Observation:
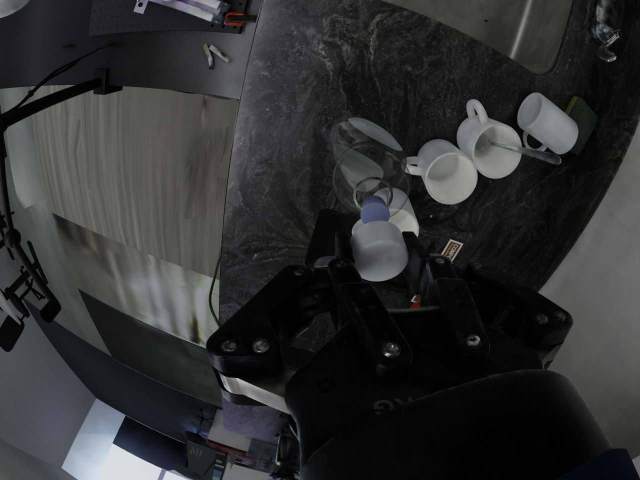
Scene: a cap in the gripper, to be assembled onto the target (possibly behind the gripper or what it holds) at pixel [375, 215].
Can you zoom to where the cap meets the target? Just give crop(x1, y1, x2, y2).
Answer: crop(320, 200, 420, 300)
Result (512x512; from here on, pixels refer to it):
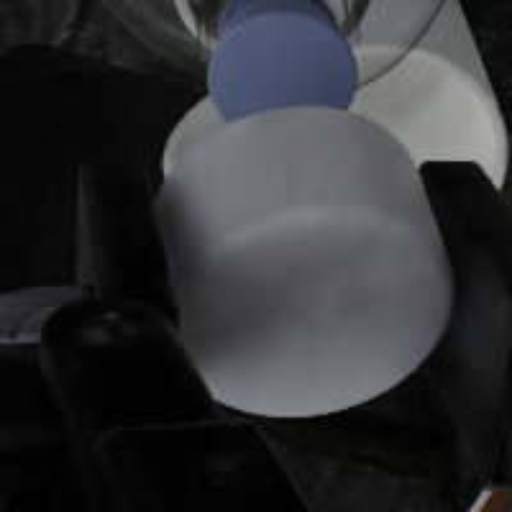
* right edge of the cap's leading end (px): x=421, y=196
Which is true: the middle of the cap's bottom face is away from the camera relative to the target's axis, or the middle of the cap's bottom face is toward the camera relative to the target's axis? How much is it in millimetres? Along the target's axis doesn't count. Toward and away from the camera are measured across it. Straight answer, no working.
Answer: 1.8 mm toward
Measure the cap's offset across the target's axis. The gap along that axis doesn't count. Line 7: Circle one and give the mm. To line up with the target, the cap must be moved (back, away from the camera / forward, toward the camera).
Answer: Back, away from the camera, 1.8 mm
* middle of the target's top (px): x=282, y=81
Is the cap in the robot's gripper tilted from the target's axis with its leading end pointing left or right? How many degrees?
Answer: 7.8 deg left
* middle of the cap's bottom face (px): x=287, y=216
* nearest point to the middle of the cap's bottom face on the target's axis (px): x=291, y=229
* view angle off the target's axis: 28.9 deg
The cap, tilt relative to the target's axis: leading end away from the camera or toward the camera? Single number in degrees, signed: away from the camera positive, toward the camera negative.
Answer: -7.1
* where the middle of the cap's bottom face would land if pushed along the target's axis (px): x=278, y=69
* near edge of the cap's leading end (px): x=283, y=105
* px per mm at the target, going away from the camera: 6.4
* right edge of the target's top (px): x=358, y=76
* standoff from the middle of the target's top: 35.5 mm
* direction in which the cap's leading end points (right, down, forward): [-0.02, -0.64, 0.77]
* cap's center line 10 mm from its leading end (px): x=303, y=275
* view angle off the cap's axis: 41.9 deg
